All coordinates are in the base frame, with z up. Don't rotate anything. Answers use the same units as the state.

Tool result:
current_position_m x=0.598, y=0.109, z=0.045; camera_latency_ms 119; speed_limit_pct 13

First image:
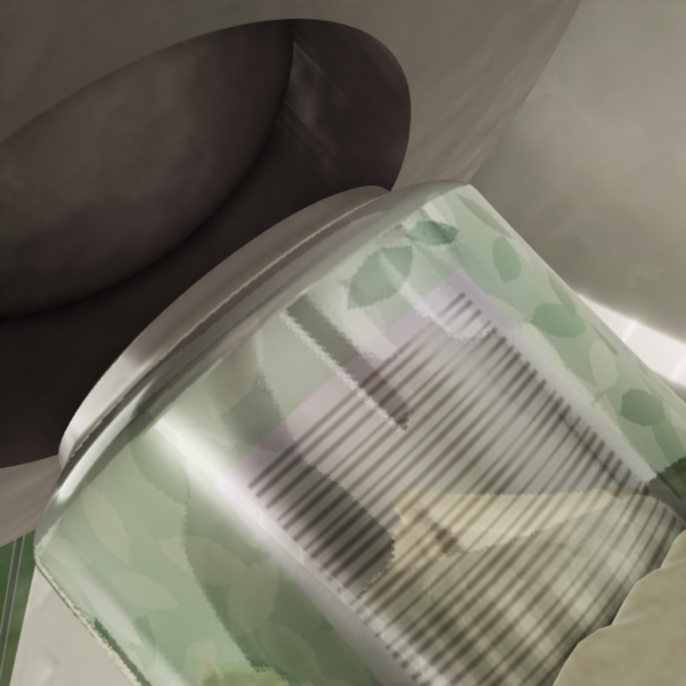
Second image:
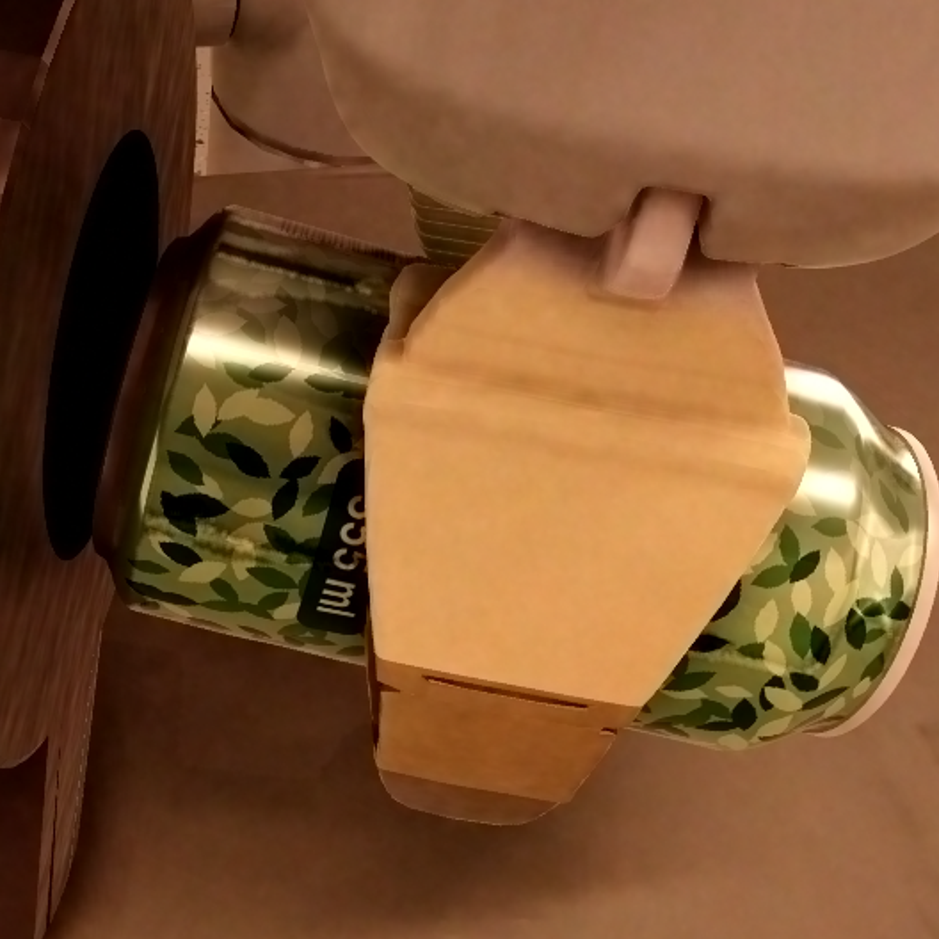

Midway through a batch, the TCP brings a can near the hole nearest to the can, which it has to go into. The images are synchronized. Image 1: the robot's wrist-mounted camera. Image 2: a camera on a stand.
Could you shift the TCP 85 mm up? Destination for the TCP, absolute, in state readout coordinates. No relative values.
x=0.598, y=0.109, z=0.130
